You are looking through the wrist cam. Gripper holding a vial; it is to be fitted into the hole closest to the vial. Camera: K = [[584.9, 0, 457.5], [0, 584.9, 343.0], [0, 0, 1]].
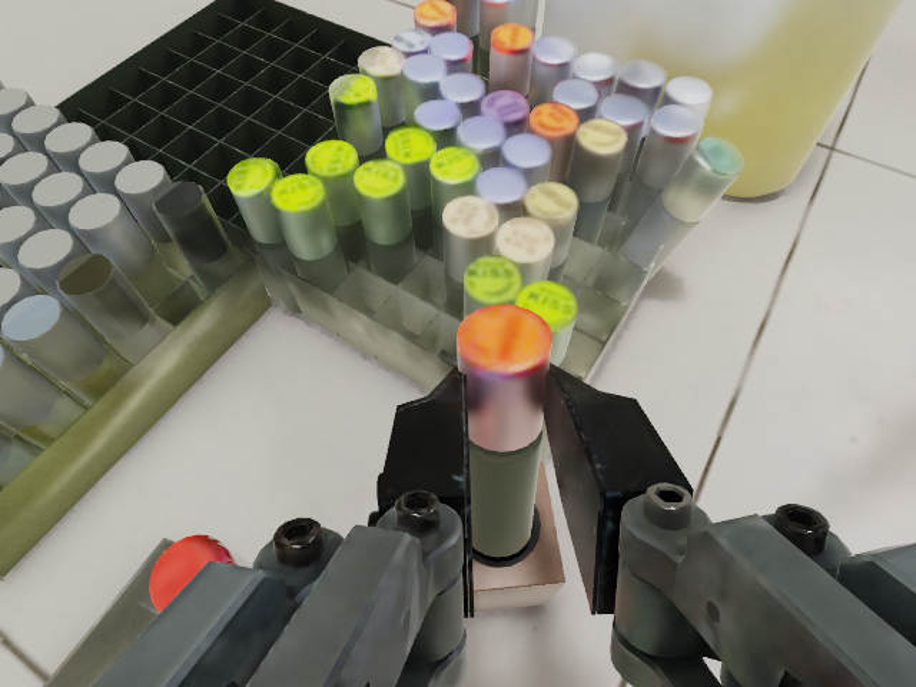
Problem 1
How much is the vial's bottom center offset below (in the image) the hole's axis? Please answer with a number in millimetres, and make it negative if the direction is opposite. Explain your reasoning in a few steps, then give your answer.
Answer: Bottom at [497, 528], hole at [497, 522]
Gap along the axis ≈ 8.3 mm
Pushed straight in, it lands at [495, 535]
Its miss has a component of 12.6 px toward the bottom of the picture
Scale that way ≈ 3.31 px/mm
Offset = 12.6 / 3.31 = 3.8 mm
So: +3.8
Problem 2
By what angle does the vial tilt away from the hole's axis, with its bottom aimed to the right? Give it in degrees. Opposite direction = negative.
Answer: +1
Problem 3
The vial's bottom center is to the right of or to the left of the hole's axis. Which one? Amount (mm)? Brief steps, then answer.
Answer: Bottom at [497, 528], hole at [497, 522]
Gap along the axis ≈ 8.3 mm
Pushed straight in, it lands at [495, 535]
Its miss has a component of 2.3 px to the left
Scale that way ≈ 3.25 px/mm
Offset = 2.3 / 3.25 = 0.7 mm
So: Left, 0.7 mm
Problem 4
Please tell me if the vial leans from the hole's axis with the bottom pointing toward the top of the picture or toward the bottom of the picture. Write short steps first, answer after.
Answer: Bottom at [497, 528]
50 mm back along its center line: [501, 419]
If it were straight, that would be at [509, 471]
The difference has a component of 54.8 px toward the top of the picture
At about 4.14 px/mm, that's 54.8 / 4.14 = 13.2 mm
Its top leans asin(13.2 / 50) = 15° that way, so its bottom points toward the bottom of the picture
So: Down
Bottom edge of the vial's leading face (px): [498, 559]
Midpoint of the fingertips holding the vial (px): [502, 372]
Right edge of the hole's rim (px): [535, 522]
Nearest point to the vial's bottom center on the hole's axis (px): [499, 515]
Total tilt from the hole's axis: 15°
